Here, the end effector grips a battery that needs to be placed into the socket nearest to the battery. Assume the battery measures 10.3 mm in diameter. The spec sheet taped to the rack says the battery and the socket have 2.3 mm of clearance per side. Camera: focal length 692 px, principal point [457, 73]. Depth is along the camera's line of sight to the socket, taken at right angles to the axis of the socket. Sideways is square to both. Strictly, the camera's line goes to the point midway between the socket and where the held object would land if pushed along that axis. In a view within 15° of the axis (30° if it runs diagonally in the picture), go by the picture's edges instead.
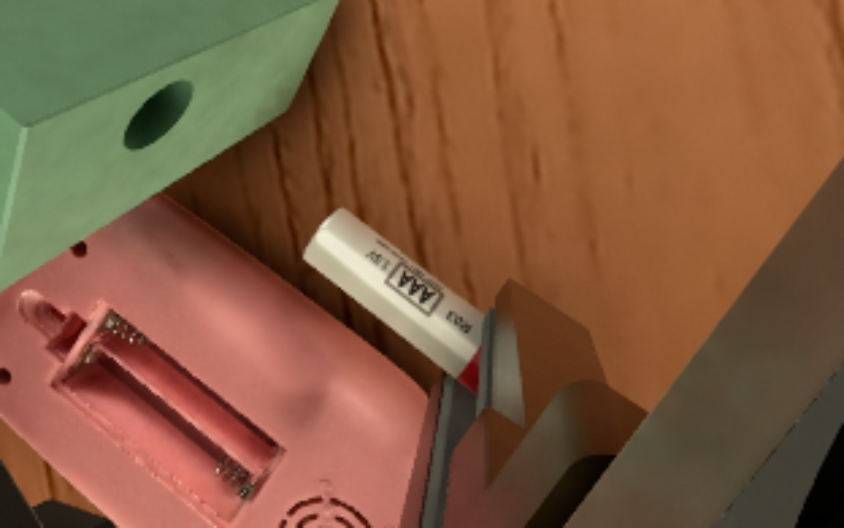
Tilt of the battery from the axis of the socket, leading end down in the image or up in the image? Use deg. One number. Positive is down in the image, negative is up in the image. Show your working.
Leading end at [322, 232]
30 mm back along its center line: [469, 345]
If it were straight, that would be at [466, 348]
The difference has a component of 4.0 px up in the image
At about 6.57 px/mm, that's 4.0 / 6.57 = 0.6 mm
Its rear end leans asin(0.6 / 30) = 1° that way, so its leading end points down in the image
Answer: 1
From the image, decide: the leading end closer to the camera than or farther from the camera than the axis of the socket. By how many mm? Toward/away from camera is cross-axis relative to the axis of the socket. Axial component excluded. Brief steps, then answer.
Leading end at [322, 232], socket at [159, 115]
Gap along the axis ≈ 33.8 mm
Pushed straight in, it lands at [172, 110]
Its miss has a component of 5.6 px farther from the camera
Scale that way ≈ 2.44 px/mm
Offset = 5.6 / 2.44 = 2.3 mm
Answer: 2.3 mm farther
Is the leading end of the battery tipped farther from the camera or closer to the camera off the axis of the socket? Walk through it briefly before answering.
If it were straight, the battery would be seen about 81° from end-on
It's seen about 78° from end-on
Its rear end leans 81 - 78 = 3° closer to the camera, so its leading end points farther from the camera
Answer: Farther
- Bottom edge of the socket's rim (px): [127, 149]
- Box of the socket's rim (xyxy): [123, 79, 193, 150]
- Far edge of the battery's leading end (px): [327, 236]
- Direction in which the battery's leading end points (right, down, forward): [-0.81, -0.56, 0.18]
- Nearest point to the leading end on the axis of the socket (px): [313, 240]
